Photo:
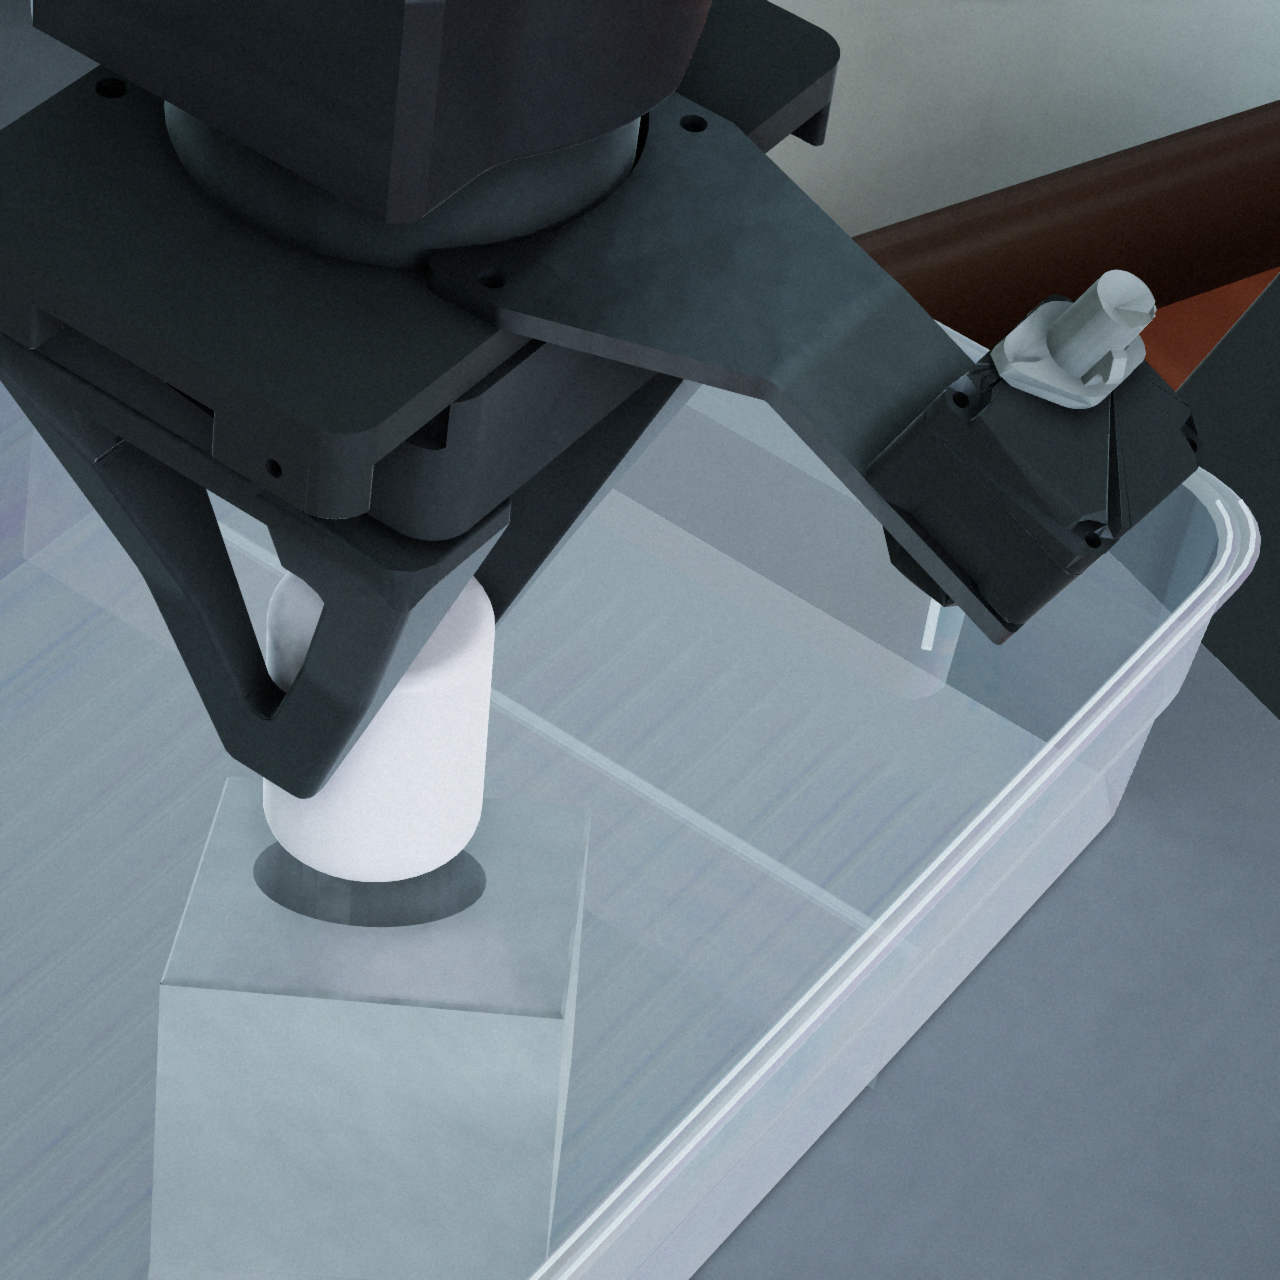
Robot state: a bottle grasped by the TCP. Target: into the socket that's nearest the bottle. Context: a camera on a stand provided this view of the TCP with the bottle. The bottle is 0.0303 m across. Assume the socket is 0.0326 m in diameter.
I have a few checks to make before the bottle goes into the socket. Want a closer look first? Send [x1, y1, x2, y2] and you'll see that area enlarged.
[160, 650, 570, 1060]
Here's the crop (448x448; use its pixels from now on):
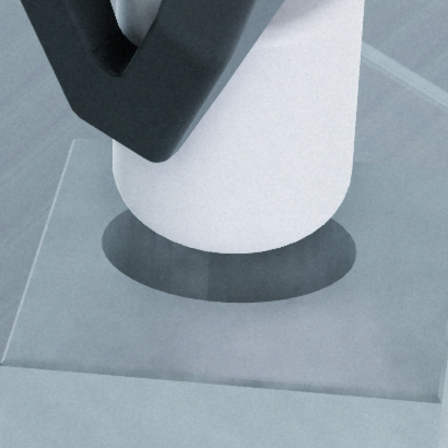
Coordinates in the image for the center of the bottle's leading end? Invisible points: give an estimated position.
(231, 174)
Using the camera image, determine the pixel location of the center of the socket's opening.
(229, 245)
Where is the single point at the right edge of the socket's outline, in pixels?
(356, 252)
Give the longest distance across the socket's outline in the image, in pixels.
254 px
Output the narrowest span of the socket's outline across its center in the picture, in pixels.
110 px
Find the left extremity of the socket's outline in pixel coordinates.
(101, 239)
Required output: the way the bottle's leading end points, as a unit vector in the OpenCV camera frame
[-0.08, 0.73, 0.68]
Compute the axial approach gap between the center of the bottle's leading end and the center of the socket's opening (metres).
0.0100 m
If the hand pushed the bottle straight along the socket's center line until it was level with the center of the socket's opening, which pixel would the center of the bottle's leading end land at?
(227, 245)
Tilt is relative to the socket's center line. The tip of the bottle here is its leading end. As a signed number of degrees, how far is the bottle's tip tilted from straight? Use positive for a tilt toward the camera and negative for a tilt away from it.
-20°
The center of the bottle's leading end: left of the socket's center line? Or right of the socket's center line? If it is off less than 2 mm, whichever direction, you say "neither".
neither
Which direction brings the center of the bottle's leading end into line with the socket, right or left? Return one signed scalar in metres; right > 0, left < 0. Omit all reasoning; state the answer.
0.0002
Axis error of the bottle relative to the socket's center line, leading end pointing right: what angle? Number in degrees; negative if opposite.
0
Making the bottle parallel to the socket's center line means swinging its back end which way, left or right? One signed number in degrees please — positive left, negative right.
0
